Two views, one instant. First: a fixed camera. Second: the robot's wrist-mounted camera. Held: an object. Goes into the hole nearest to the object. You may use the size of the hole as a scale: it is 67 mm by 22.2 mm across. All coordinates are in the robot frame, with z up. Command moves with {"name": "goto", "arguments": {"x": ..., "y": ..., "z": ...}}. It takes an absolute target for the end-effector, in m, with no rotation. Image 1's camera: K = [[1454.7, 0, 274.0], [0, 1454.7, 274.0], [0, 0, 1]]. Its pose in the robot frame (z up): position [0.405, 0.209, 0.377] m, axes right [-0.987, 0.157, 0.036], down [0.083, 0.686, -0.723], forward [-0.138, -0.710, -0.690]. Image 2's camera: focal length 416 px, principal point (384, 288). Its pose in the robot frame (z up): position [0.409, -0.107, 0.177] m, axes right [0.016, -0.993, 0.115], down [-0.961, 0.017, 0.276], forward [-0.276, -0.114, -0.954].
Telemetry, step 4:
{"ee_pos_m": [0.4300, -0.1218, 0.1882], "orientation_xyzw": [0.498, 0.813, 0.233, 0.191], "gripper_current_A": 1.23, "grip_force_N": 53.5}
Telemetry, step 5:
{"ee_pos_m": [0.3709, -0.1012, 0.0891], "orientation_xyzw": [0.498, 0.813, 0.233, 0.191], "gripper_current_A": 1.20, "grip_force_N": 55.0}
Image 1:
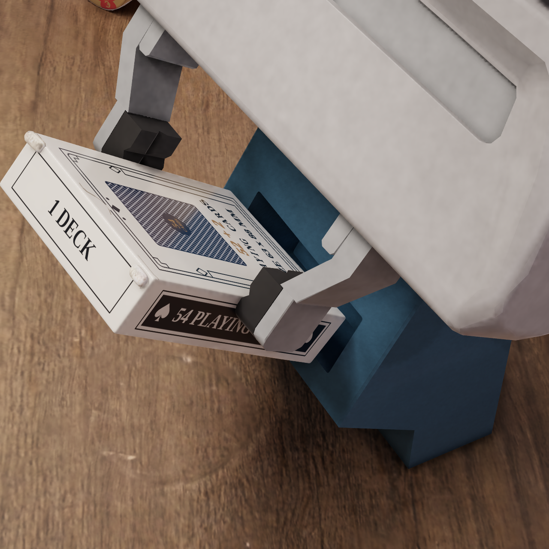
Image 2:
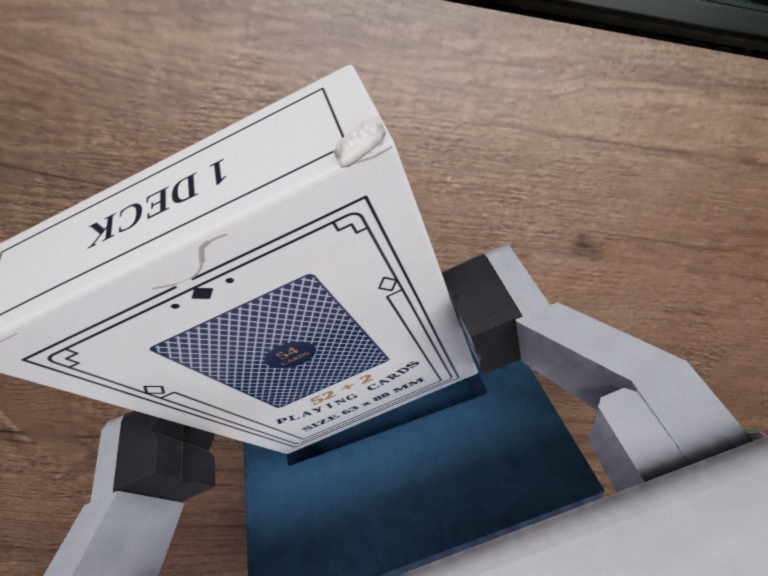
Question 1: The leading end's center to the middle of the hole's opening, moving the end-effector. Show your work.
Now at [0.3709, -0.1012, 0.0891]
Move by [-0.0079, -0.0031, -0.0057]
x: 0.3709 - 0.0079 = 0.3630
y: -0.1012 - 0.0031 = -0.1043
z: 0.0891 - 0.0057 = 0.0834
Answer: {"name": "goto", "arguments": {"x": 0.3630, "y": -0.1043, "z": 0.0834}}

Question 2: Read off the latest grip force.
55.0 N

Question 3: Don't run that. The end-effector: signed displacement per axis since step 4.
[-0.0591, 0.0206, -0.0991]

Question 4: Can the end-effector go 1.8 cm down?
{"name": "goto", "arguments": {"x": 0.3709, "y": -0.1012, "z": 0.0711}}
